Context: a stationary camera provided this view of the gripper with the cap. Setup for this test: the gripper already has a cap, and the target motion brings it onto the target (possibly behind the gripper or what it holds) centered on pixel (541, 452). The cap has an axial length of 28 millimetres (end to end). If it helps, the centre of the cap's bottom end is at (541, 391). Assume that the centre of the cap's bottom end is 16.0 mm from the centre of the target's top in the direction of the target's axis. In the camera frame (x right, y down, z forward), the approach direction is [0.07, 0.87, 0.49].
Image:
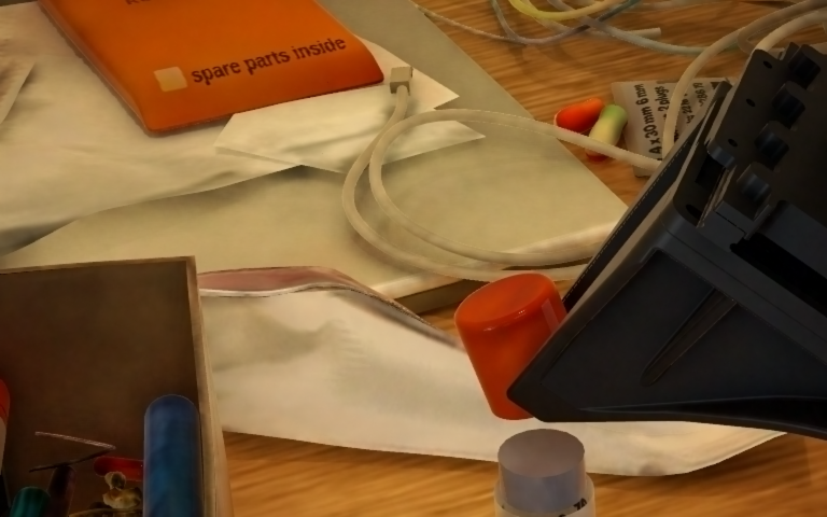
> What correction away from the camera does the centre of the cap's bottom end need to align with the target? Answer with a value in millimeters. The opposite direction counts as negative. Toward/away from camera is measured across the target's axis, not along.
-3
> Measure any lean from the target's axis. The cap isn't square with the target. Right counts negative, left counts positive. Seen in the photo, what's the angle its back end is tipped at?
17.0°
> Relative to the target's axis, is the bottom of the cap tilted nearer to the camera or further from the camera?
nearer
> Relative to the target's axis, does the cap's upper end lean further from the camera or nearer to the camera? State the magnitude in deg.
further, 6.4°
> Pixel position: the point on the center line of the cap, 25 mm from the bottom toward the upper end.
(506, 305)
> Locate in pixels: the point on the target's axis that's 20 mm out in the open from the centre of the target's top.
(537, 385)
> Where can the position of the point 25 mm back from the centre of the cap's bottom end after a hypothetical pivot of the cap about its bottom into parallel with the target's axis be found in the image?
(536, 305)
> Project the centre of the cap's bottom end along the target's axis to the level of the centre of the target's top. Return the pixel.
(544, 444)
